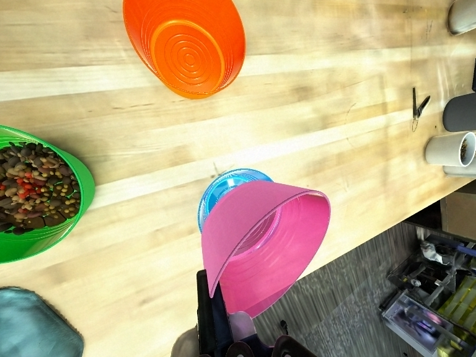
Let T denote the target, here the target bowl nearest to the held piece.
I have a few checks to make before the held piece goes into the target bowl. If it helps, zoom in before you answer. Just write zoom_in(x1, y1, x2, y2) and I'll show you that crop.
zoom_in(140, 120, 320, 300)
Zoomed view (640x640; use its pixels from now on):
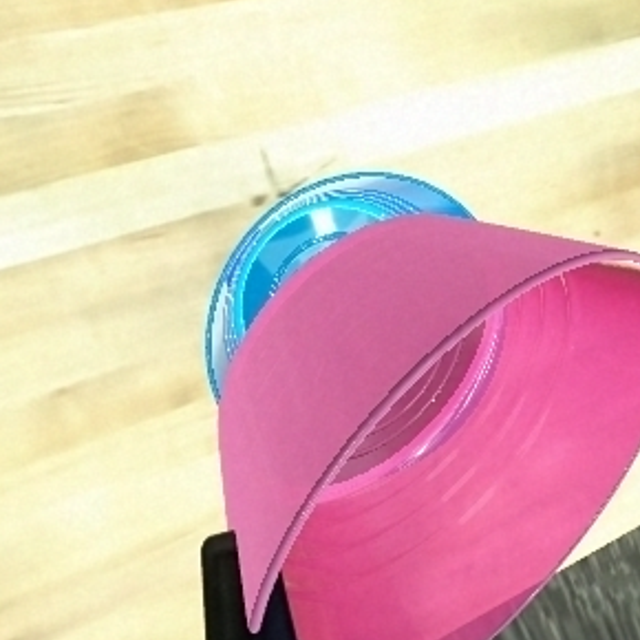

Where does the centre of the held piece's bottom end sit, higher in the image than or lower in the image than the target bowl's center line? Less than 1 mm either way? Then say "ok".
Higher

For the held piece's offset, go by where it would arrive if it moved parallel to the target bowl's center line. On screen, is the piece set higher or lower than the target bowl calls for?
higher

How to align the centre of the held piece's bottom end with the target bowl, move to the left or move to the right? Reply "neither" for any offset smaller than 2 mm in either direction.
Right

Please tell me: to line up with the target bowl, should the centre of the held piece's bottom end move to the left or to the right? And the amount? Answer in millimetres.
14 mm right

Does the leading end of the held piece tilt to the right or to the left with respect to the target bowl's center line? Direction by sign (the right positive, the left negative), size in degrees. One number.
-15

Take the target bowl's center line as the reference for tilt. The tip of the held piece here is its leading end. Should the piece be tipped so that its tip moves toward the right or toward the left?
Its tip should move toward the right.

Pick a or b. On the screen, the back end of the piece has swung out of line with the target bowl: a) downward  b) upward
a

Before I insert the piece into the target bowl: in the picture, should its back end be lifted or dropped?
Lifted
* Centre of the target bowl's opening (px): [369, 332]
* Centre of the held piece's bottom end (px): [376, 363]
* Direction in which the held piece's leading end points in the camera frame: [-0.53, -0.38, 0.76]
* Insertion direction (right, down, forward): [-0.32, -0.12, 0.94]
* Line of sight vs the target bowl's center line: 29°
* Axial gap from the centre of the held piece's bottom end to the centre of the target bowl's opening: 44 mm
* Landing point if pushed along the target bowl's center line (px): [332, 315]
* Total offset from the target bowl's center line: 16 mm
